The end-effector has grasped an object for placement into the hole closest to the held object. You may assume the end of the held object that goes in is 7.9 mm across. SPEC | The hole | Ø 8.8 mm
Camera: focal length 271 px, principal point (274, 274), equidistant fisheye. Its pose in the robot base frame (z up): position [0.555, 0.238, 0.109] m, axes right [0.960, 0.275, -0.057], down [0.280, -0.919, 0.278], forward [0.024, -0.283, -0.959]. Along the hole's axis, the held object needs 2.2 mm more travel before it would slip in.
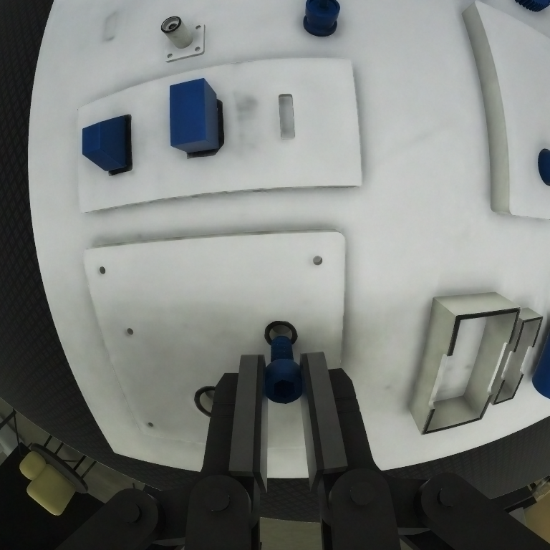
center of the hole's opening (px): (280, 335)
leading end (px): (281, 343)
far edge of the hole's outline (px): (280, 344)
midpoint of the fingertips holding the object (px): (283, 389)
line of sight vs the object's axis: 30°
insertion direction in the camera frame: [0.06, -0.28, 0.96]
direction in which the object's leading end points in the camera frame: [-0.01, -0.26, 0.97]
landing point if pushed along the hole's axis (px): (281, 341)
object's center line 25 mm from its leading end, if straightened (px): (278, 384)
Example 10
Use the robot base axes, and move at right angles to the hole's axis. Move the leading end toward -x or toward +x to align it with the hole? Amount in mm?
-x, 1.0 mm
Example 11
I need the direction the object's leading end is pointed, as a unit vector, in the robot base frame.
[-0.06, -0.04, -1.00]
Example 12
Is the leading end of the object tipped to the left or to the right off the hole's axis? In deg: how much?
left, 4°
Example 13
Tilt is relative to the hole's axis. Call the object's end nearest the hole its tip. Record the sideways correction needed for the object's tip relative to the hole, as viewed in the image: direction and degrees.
Right, 4°
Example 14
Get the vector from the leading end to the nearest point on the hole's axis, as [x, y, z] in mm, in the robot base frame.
[-1.0, 2.6, 0.0]
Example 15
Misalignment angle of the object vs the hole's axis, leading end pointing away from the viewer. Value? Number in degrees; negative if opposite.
1
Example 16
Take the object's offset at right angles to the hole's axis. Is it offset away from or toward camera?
Away
